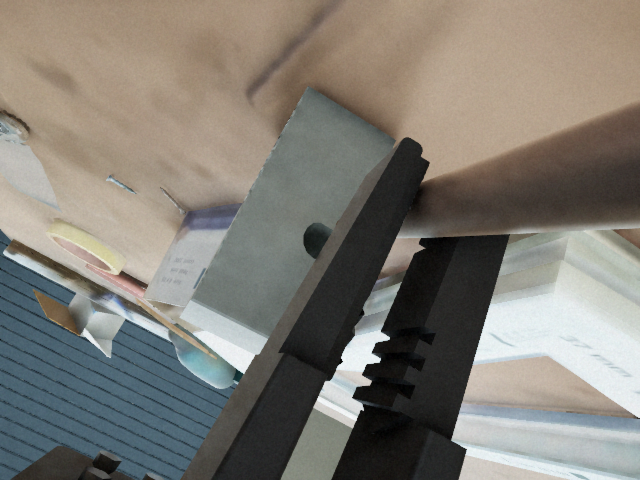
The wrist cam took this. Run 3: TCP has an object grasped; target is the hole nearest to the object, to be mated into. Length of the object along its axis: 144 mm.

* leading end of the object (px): [343, 227]
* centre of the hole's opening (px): [320, 241]
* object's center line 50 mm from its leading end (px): [389, 217]
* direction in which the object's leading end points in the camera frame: [-0.15, 0.02, 0.99]
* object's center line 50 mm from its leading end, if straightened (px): [427, 164]
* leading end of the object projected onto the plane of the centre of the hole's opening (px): [329, 237]
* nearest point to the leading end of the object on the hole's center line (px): [333, 231]

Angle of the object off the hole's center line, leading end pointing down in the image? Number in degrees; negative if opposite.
-15

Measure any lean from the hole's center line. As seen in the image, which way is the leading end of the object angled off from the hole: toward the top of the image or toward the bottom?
top

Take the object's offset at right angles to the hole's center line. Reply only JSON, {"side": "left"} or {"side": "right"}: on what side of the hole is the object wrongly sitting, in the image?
{"side": "right"}

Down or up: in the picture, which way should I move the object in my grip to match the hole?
down

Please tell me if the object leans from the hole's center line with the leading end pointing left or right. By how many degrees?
right, 10°

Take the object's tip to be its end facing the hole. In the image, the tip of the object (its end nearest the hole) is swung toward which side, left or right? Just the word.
right
